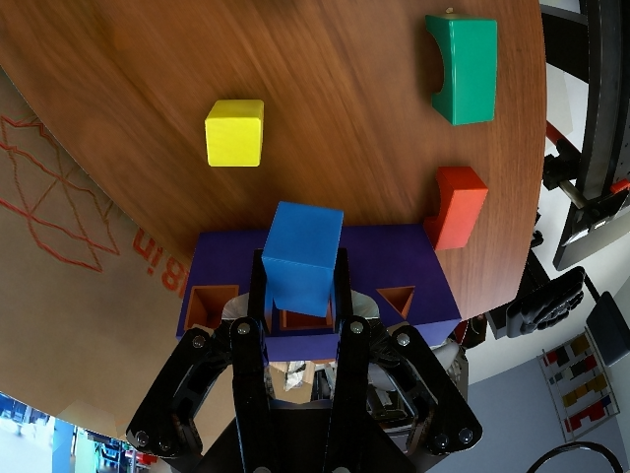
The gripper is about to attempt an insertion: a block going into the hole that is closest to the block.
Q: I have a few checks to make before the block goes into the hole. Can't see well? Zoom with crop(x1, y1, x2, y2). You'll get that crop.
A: crop(230, 180, 420, 370)
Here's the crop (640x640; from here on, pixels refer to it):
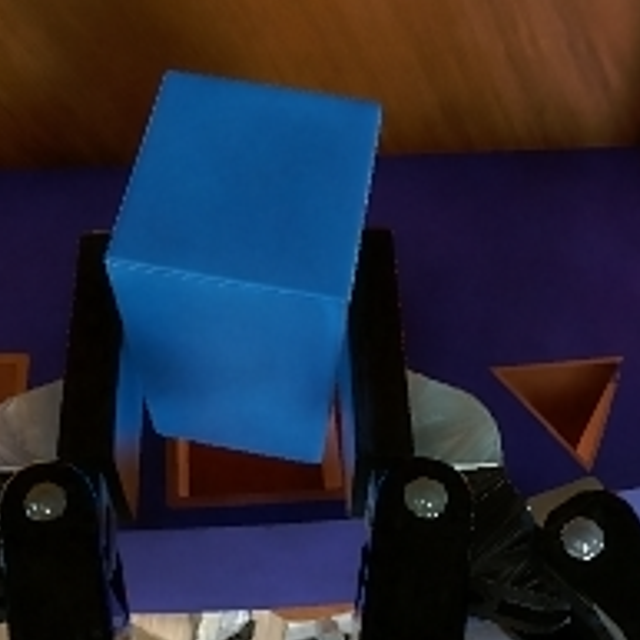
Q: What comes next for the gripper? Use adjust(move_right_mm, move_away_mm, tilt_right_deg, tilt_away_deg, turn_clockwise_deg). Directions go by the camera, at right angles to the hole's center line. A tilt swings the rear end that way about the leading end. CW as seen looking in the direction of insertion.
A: adjust(0.1, -0.6, 0, 12, -15)
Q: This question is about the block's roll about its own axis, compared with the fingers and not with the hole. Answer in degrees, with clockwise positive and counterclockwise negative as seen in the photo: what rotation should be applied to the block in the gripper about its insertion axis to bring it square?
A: -12°
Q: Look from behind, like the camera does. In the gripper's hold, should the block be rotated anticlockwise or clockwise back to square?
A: It should be rotated anticlockwise by 12 degrees.
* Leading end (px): (254, 371)
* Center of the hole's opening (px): (255, 421)
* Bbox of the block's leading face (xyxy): [154, 283, 349, 467]
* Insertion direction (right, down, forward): [-0.02, 0.70, 0.71]
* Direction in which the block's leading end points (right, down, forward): [-0.01, 0.55, 0.84]
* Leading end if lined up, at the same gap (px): (255, 374)
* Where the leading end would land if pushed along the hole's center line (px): (255, 418)
